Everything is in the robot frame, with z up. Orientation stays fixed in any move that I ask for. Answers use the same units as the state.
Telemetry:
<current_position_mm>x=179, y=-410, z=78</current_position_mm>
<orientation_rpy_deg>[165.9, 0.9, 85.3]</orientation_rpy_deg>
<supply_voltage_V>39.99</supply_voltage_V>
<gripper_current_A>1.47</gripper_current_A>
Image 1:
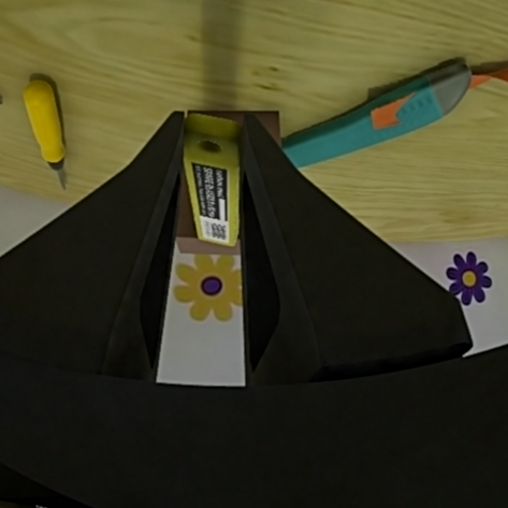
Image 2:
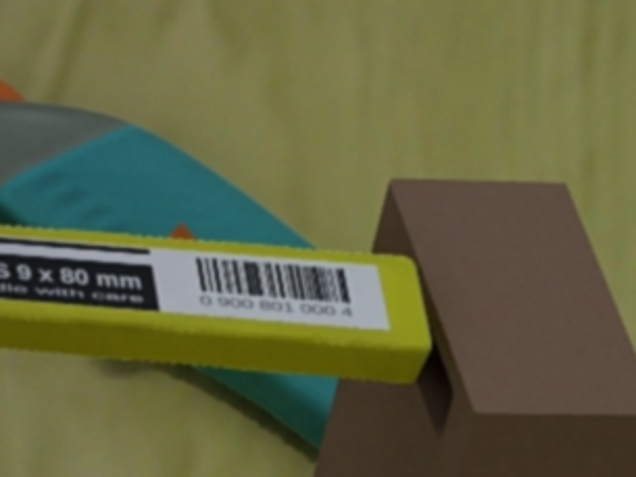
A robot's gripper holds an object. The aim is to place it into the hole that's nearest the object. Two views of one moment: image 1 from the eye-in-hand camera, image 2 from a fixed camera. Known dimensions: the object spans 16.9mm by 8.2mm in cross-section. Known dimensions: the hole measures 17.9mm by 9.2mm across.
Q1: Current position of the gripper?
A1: x=179, y=-410, z=78
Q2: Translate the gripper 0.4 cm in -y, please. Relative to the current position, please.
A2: x=0, y=-4, z=0
